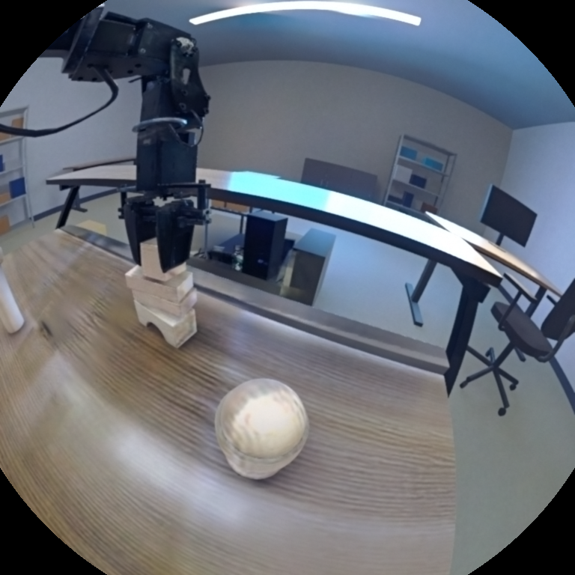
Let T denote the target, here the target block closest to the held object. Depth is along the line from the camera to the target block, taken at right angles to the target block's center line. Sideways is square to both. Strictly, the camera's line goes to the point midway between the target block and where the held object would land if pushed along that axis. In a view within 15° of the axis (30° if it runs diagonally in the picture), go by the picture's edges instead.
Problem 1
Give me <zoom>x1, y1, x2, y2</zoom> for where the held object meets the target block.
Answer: <zoom>110, 180, 240, 310</zoom>
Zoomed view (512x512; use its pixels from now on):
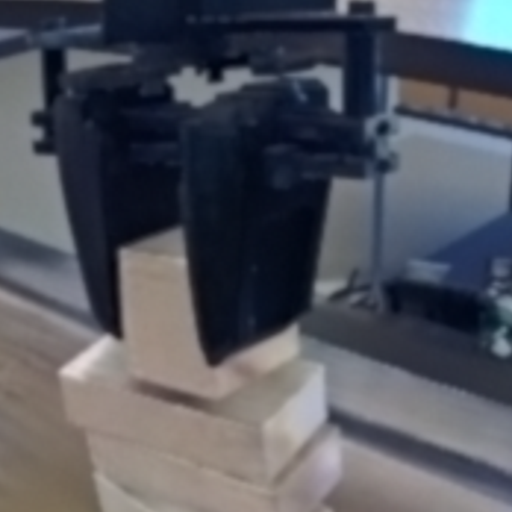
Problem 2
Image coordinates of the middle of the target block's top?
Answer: (186,367)
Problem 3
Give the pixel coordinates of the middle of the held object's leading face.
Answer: (213,365)
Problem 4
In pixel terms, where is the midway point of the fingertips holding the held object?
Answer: (200,327)
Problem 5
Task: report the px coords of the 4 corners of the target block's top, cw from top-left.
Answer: (57,371), (129,317), (324,364), (260,429)
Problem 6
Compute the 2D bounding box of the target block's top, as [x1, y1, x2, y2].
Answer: [57, 317, 324, 429]
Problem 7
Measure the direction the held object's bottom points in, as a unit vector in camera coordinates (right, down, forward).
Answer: [-0.10, 0.90, 0.43]
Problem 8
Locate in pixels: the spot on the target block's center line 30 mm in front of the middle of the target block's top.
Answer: (174,246)
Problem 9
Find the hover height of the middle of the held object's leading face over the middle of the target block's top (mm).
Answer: 4.1 mm
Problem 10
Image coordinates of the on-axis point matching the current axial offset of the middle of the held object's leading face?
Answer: (185,351)
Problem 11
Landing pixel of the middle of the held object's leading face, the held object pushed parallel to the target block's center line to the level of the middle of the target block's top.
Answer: (215,381)
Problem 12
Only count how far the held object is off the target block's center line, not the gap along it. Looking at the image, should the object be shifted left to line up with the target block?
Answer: Yes
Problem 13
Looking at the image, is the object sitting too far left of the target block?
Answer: No
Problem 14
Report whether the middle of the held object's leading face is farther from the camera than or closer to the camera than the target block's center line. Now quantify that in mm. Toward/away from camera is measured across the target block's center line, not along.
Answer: closer, 8.3 mm
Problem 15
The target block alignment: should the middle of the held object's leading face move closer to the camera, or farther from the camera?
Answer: farther
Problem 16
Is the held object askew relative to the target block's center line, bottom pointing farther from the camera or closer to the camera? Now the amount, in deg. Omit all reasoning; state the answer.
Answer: closer, 8°
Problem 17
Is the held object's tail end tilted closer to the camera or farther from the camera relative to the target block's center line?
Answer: farther
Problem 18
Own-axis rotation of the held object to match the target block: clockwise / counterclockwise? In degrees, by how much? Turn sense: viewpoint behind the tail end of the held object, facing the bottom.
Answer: counterclockwise, 8°
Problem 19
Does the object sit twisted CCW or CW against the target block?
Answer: It sits twisted 8° CW.
